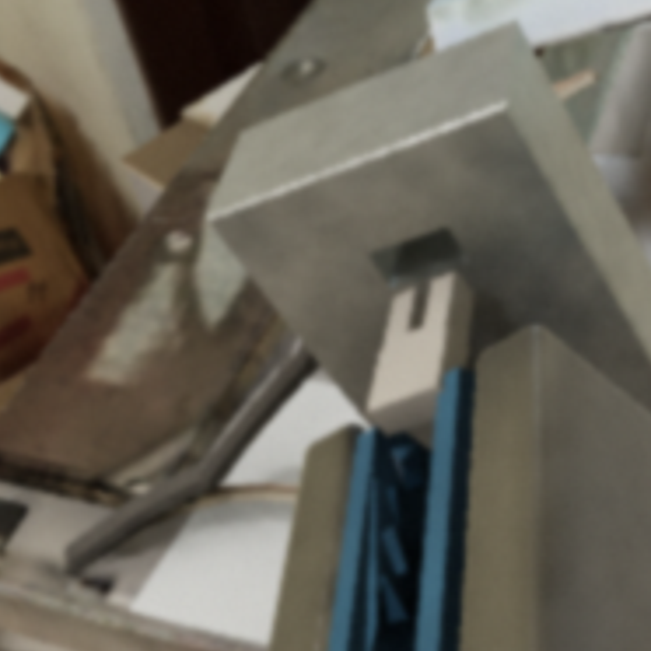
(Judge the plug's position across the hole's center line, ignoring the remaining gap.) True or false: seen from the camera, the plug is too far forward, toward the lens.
False

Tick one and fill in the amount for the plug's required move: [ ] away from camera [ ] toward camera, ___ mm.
Toward camera, 2 mm

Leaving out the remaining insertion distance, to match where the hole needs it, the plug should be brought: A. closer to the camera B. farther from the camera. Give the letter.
A

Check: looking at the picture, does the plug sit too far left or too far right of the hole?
Too far right

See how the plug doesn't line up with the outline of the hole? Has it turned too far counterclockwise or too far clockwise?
counterclockwise

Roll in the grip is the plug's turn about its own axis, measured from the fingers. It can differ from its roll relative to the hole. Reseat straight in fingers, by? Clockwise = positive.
-8°
